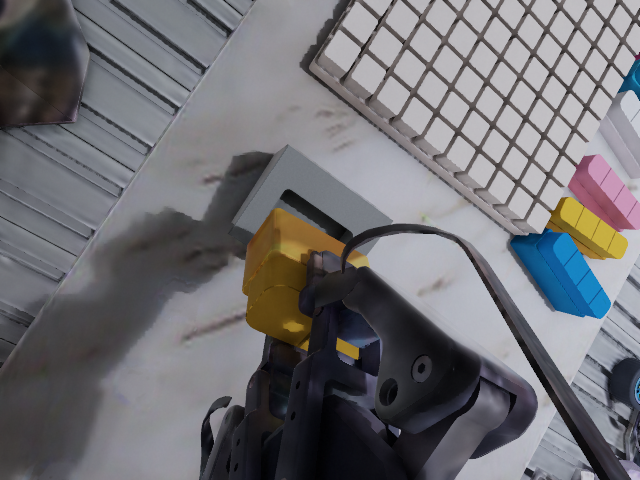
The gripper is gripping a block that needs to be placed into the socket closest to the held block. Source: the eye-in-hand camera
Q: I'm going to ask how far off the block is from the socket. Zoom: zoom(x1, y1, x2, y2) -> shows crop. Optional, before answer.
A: zoom(200, 140, 420, 360)
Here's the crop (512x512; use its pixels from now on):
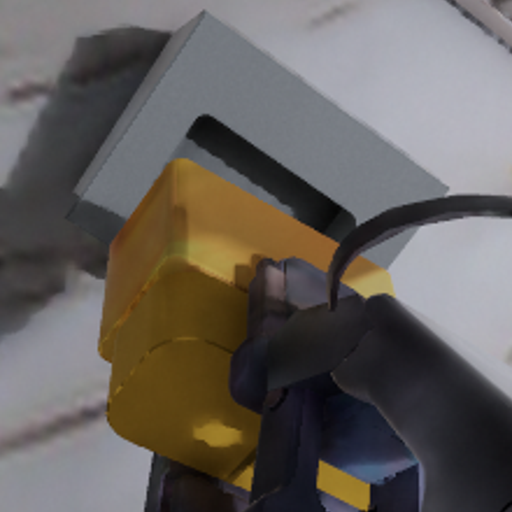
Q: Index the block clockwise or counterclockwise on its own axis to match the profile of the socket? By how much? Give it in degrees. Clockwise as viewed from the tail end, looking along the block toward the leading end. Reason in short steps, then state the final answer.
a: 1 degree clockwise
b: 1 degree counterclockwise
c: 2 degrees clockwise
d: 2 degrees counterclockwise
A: Across its leading end, its midline runs from x=138, y=203 to x=357, y=318
Matched to the socket, that would run from x=140, y=200 to x=355, y=320
So it's rolled about 2° counterclockwise
Final answer: c
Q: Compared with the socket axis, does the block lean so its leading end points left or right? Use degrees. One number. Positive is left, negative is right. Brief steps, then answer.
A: Leading end at x=254, y=264
10 mm back along its center line: x=256, y=289
If it were straight, that would be at x=255, y=277
The difference has a component of 0.8 px right
At about 4.29 px/mm, that's 0.8 / 4.29 = 0.2 mm
Its tail end leans asin(0.2 / 10) = 1° that way, so its leading end points left
Final answer: +1
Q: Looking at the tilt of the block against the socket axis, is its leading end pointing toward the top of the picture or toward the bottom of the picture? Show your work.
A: Leading end at x=254, y=264
10 mm back along its center line: x=256, y=289
If it were straight, that would be at x=255, y=277
The difference has a component of 12.3 px toward the bottom of the picture
At about 4.05 px/mm, that's 12.3 / 4.05 = 3.0 mm
Its tail end leans asin(3.0 / 10) = 17° that way, so its leading end points toward the top of the picture
Final answer: up
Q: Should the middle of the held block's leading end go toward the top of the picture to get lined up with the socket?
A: no
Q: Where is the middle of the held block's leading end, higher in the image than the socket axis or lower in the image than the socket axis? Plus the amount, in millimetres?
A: 7.9 mm higher
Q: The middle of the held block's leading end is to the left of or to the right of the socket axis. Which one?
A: left
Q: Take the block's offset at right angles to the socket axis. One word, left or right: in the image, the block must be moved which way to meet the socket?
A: right
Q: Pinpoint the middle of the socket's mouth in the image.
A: x=254, y=206
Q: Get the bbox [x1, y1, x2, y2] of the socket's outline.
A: [145, 109, 361, 296]
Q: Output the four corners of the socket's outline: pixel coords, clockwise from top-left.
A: x=202, y=109, x=361, y=219, x=302, y=296, x=145, y=192
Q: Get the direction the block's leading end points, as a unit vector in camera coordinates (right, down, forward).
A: [-0.07, -0.56, 0.83]
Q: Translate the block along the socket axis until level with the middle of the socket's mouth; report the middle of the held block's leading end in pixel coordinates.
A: x=246, y=183
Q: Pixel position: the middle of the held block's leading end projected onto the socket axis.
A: x=264, y=294
